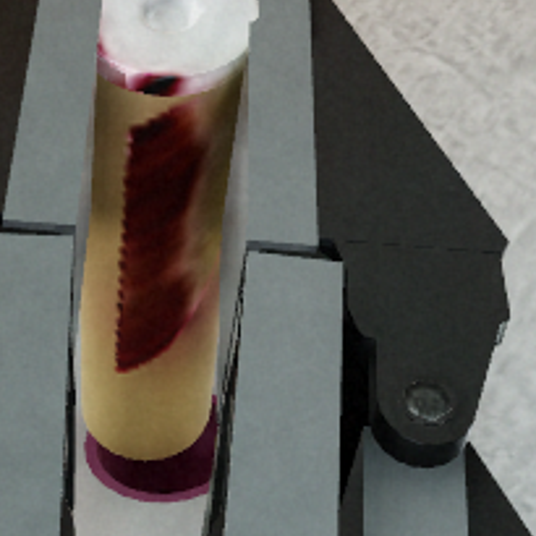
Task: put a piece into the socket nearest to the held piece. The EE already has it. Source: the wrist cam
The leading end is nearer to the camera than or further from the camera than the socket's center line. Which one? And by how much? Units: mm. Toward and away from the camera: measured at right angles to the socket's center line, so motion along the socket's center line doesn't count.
1.8 mm further
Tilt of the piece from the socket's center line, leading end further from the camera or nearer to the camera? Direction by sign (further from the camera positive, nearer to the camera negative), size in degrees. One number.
16
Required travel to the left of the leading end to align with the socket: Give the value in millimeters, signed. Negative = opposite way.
-2.5
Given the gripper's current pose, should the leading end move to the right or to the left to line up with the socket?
right
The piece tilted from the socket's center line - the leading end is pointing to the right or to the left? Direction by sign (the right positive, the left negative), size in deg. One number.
-4
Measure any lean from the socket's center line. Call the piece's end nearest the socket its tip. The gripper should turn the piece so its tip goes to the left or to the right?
So the tip goes to the right.
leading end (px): (146, 404)
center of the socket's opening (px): (167, 441)
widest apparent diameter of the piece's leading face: 130 px
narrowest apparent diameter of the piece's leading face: 110 px
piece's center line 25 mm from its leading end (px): (153, 292)
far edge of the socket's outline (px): (164, 393)
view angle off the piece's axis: 32 degrees
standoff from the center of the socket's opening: 5.2 mm
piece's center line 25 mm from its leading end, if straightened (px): (137, 252)
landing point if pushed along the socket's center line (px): (147, 433)
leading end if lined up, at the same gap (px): (166, 412)
